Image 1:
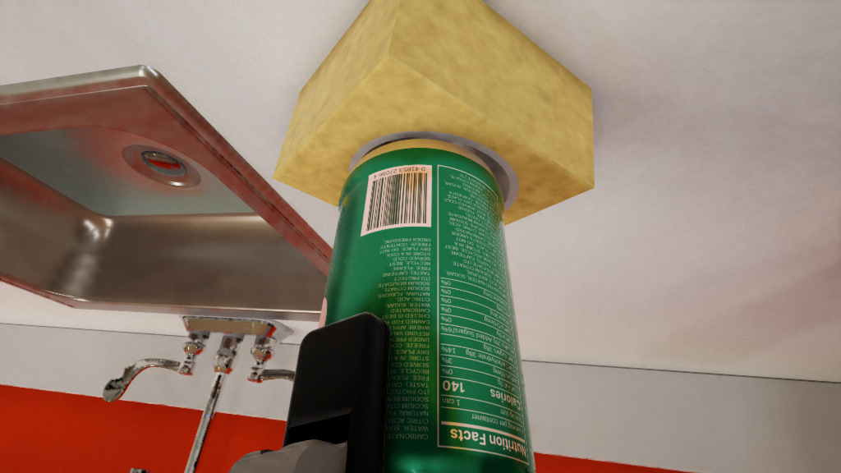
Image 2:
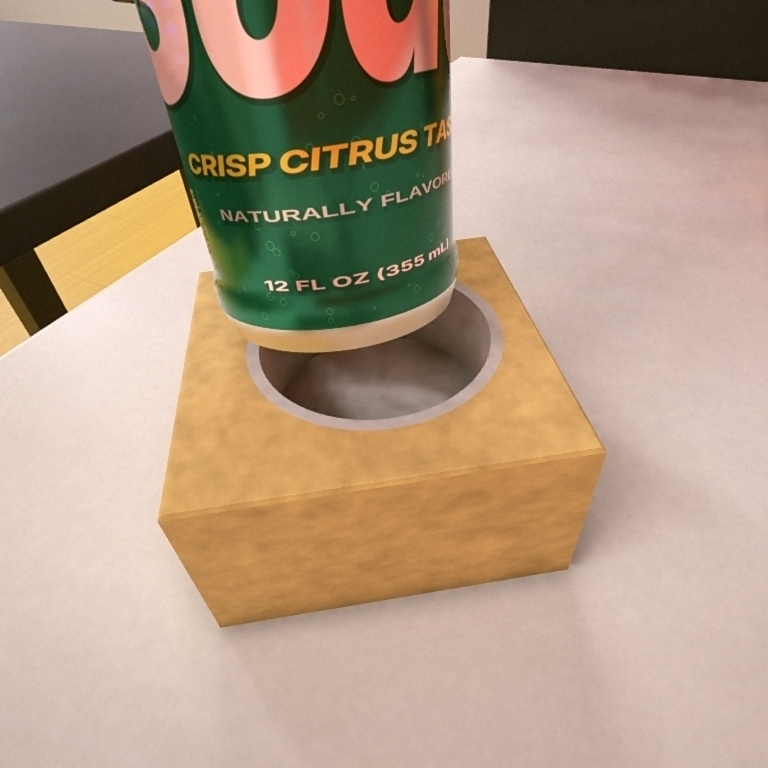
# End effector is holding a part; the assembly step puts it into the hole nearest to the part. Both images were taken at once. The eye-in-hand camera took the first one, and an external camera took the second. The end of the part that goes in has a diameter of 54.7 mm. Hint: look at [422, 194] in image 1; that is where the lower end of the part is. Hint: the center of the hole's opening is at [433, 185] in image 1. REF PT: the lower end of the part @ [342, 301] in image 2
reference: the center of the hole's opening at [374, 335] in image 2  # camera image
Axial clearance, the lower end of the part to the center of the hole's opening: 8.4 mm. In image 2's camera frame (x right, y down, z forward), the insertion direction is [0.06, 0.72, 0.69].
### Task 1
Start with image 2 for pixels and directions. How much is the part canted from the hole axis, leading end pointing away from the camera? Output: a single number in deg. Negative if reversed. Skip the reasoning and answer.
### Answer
-12
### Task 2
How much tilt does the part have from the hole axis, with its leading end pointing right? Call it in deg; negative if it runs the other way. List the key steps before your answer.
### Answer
Leading end at [342, 301]
50 mm back along its center line: [304, 56]
If it were straight, that would be at [312, 64]
The difference has a component of 8.5 px left
At about 5.52 px/mm, that's 8.5 / 5.52 = 1.5 mm
Its back end leans asin(1.5 / 50) = 2° that way, so its leading end points right
Final answer: 2
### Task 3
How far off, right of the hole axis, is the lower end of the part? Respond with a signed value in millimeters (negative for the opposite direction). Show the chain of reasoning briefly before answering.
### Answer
Leading end at [342, 301], hole at [374, 335]
Gap along the axis ≈ 8.4 mm
Pushed straight in, it lands at [346, 329]
Its miss has a component of 27.1 px left
Scale that way ≈ 4.11 px/mm
Offset = 27.1 / 4.11 = 6.6 mm
Final answer: -6.6
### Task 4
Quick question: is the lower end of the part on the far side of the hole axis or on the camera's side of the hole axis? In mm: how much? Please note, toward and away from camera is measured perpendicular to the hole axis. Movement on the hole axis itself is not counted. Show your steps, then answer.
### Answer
Image 2: leading end at [342, 301], hole at [374, 335]
Image 1: leading end at [422, 194], hole at [433, 185]
Let g be the gap along the axis, d the offset away from image 2's camera, and s the offset to the right in image 2
s ≈ -6.6 mm
In image 2 it looks 8.6 mm out along the axis: 0.78 g + 0.62 d + 0.02 s = 8.6
In image 1 it looks 3.5 mm out along the axis: 0.85 g - 0.43 d + 0.31 s = 3.5
Solving: g = 8.3 mm, d = 3.6 mm
Final answer: Far side, 3.6 mm
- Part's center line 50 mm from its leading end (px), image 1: [417, 328]
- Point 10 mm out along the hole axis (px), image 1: [429, 209]
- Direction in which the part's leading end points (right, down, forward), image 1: [0.03, -0.80, 0.60]
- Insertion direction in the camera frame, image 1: [0.13, -0.89, 0.44]
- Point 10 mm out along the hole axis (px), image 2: [371, 301]
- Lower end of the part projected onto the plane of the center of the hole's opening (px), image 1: [425, 174]
